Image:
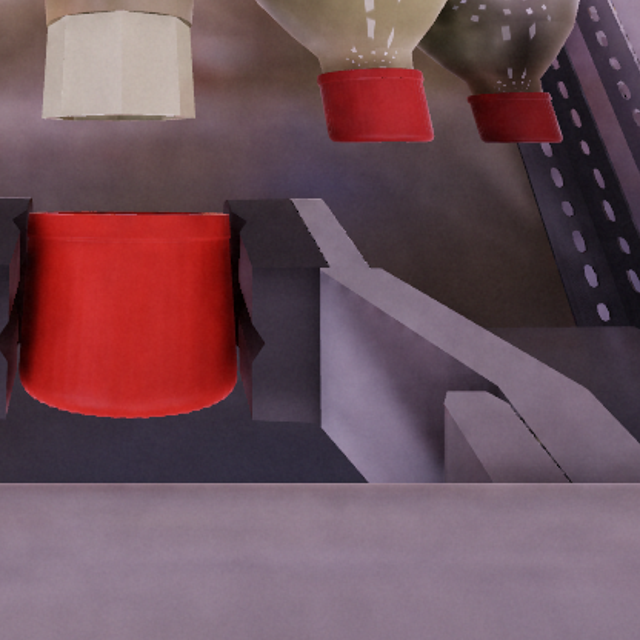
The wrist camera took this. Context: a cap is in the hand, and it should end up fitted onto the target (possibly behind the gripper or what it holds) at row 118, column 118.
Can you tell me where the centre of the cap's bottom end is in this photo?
x=128, y=212
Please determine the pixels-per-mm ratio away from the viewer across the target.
0.3
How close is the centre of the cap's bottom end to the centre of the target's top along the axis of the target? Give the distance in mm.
13 mm
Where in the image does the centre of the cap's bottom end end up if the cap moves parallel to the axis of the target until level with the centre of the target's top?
x=128, y=118
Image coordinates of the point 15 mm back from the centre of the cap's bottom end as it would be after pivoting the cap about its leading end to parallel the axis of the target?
x=129, y=341
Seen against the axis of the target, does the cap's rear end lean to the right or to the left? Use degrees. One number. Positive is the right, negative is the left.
0
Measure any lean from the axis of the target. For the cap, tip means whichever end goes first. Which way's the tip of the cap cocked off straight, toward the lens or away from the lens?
Away
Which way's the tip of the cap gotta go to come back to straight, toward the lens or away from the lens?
Toward
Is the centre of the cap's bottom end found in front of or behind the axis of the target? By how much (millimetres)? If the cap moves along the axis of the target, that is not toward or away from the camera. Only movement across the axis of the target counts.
Hard to tell from this view: probably between 6 mm in front and 16 mm behind. A closer look or another angle would help.
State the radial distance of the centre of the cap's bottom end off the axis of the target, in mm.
2 mm
